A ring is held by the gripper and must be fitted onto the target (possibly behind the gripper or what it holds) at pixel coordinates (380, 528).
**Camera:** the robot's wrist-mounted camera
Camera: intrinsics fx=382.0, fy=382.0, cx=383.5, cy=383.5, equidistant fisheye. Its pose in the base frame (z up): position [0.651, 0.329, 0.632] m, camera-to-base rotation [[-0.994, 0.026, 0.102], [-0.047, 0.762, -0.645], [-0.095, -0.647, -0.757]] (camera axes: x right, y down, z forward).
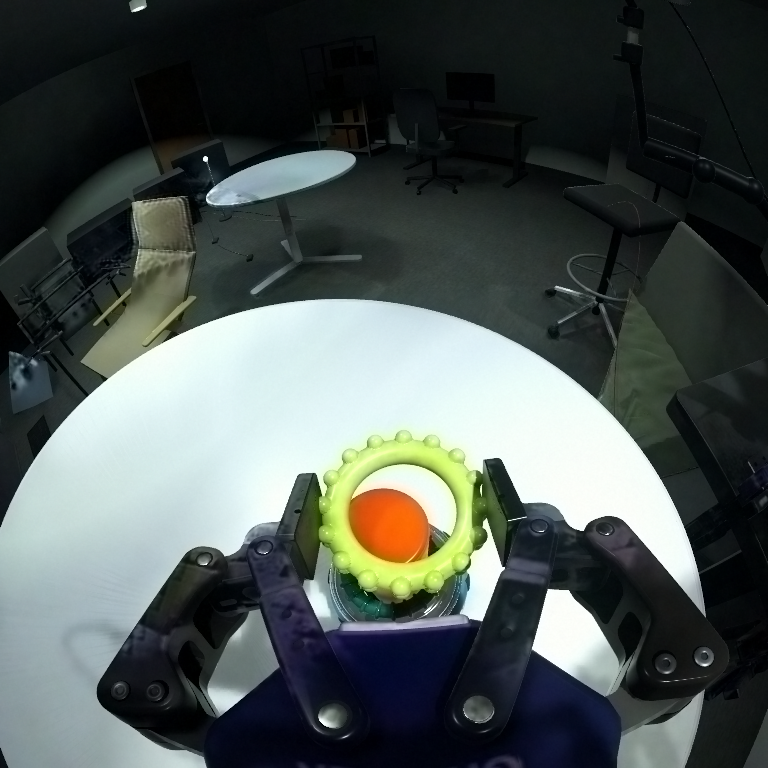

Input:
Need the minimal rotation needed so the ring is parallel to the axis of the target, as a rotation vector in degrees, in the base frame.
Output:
[3, 1, 0]

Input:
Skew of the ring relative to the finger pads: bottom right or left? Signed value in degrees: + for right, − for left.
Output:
-0.4

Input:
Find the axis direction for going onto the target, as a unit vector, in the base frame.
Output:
[0.00, 0.00, -1.00]

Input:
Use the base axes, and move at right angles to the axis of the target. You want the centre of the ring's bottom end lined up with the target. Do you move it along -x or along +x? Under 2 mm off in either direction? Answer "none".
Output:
+x

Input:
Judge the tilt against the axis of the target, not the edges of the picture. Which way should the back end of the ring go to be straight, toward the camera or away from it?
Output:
Away from the camera, by 3.6°.

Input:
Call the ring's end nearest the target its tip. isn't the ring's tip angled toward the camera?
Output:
no
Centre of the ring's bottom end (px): (403, 517)
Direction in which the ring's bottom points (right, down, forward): [0.08, 0.60, 0.80]
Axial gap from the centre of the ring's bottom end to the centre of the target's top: 5.6 mm
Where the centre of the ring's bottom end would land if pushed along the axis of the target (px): (403, 521)
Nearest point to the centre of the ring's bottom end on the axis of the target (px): (379, 524)
